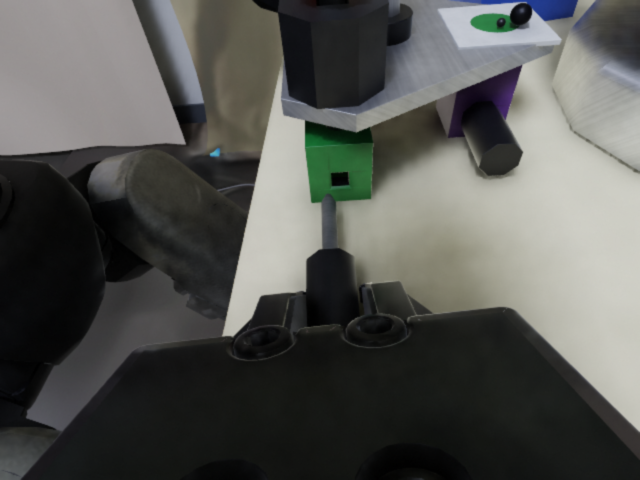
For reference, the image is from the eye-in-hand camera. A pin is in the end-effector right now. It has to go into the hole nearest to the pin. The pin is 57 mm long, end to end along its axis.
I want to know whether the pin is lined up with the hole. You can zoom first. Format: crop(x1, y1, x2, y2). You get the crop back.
crop(250, 120, 390, 260)
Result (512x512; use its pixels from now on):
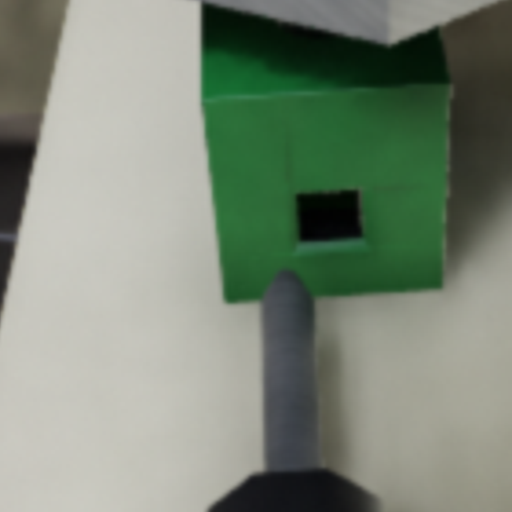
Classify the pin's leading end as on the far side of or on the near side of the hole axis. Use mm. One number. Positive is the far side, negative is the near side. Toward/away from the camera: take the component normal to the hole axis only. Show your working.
Leading end at (286, 274), hole at (330, 220)
Gap along the axis ≈ 5.7 mm
Pushed straight in, it lands at (284, 234)
Its miss has a component of 11.9 px to the far side
Scale that way ≈ 8.01 px/mm
Offset = 11.9 / 8.01 = 1.5 mm
Answer: 1.5
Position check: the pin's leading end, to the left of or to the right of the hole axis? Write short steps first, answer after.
Leading end at (286, 274), hole at (330, 220)
Gap along the axis ≈ 5.7 mm
Pushed straight in, it lands at (284, 234)
Its miss has a component of 46.3 px left
Scale that way ≈ 10.46 px/mm
Offset = 46.3 / 10.46 = 4.4 mm
Answer: left
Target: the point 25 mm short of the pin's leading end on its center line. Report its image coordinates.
(294, 481)
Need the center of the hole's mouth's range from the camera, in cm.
14.6 cm
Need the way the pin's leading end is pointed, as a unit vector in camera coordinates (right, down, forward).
[-0.01, -0.76, 0.65]
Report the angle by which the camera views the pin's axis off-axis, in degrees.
43°
